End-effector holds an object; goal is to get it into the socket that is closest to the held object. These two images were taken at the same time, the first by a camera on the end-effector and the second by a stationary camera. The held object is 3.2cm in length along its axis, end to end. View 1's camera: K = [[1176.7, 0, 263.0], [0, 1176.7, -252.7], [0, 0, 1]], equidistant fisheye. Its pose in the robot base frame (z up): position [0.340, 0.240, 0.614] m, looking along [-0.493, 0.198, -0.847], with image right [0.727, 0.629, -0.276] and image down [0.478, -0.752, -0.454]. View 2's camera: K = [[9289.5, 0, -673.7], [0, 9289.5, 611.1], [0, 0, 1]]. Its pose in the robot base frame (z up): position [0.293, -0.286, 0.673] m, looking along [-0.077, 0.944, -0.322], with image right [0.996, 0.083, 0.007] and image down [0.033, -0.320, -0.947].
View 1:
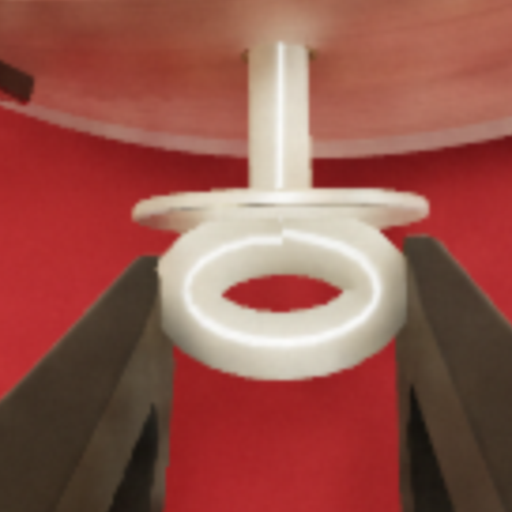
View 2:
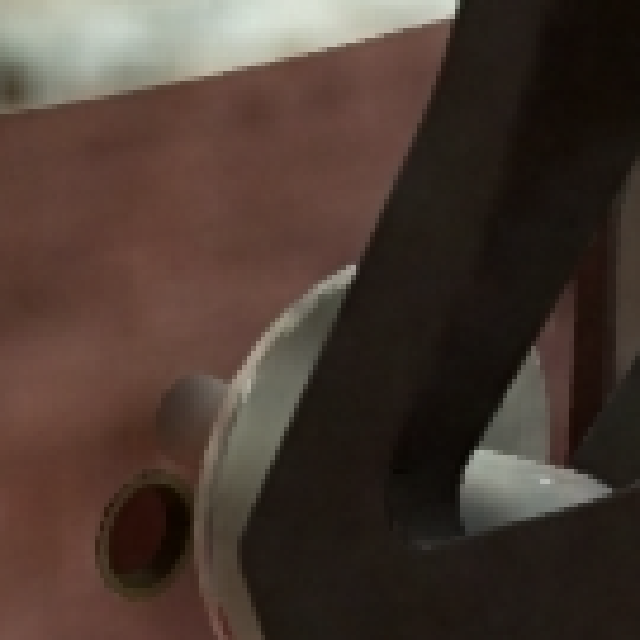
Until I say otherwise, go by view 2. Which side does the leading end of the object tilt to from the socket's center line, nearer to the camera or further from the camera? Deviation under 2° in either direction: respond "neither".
neither
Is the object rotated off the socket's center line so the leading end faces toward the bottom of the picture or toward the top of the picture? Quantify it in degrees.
0°
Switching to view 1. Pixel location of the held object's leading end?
(277, 50)
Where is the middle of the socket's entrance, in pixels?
(279, 58)
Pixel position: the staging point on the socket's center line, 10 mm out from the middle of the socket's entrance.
(282, 153)
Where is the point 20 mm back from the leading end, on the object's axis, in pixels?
(281, 257)
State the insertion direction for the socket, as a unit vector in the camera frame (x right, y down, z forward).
[-0.02, -0.88, 0.48]
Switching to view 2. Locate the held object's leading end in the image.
(188, 418)
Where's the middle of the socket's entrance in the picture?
(150, 536)
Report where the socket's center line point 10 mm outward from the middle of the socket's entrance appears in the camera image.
(264, 580)
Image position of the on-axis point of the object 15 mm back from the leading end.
(362, 479)
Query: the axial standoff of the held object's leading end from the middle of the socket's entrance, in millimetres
1.0
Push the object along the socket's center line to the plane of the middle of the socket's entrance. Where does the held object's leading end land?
(176, 414)
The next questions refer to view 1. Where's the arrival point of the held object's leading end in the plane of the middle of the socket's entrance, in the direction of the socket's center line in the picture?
(277, 40)
